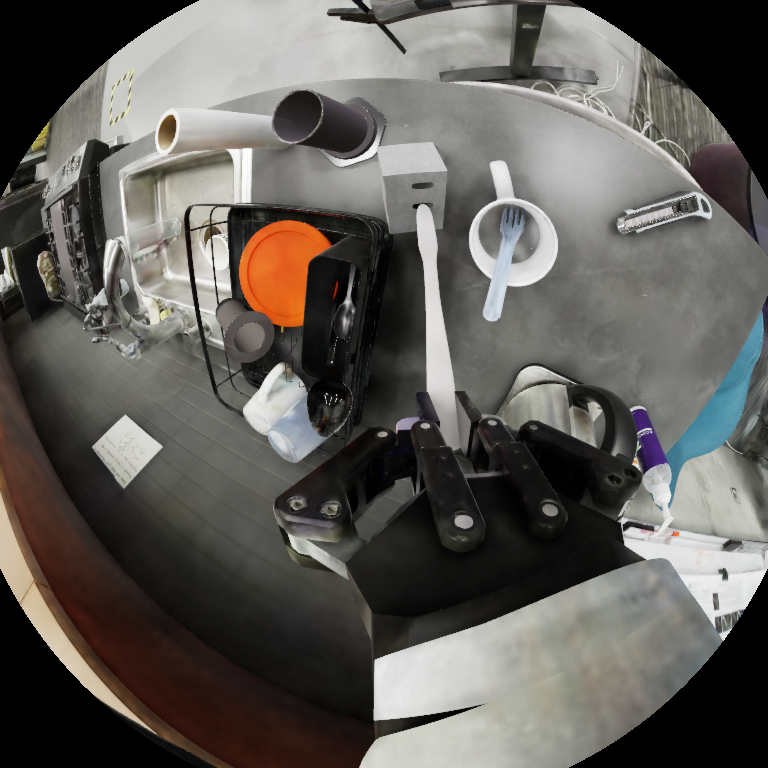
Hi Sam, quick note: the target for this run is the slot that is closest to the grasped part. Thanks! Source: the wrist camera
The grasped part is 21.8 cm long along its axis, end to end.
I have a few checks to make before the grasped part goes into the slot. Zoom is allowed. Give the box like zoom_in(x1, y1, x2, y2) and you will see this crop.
zoom_in(380, 160, 480, 260)
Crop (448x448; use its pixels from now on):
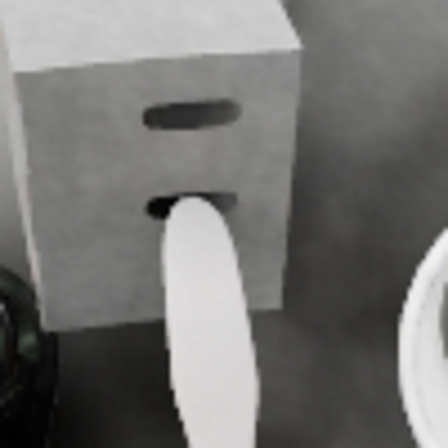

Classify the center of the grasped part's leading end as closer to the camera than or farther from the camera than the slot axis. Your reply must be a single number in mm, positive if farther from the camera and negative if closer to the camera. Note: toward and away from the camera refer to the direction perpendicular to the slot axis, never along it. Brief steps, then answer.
Leading end at (192, 200), slot at (191, 206)
Gap along the axis ≈ 2.7 mm
Pushed straight in, it lands at (189, 192)
Its miss has a component of 13.8 px closer to the camera
Scale that way ≈ 3.49 px/mm
Offset = 13.8 / 3.49 = 4.0 mm
Answer: -4.0

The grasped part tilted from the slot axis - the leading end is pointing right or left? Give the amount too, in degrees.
5 degrees right

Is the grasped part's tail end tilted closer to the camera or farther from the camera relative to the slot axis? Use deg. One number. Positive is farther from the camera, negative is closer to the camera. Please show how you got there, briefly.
Leading end at (192, 200)
50 mm back along its center line: (211, 341)
If it were straight, that would be at (242, 363)
The difference has a component of 25.8 px closer to the camera
At about 3.63 px/mm, that's 25.8 / 3.63 = 7.1 mm
Its tail end leans asin(7.1 / 50) = 8° that way, so its leading end points farther from the camera
Answer: -8
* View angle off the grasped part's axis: 32 degrees
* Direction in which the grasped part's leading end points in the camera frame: [0.02, -0.92, 0.39]
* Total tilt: 10 degrees
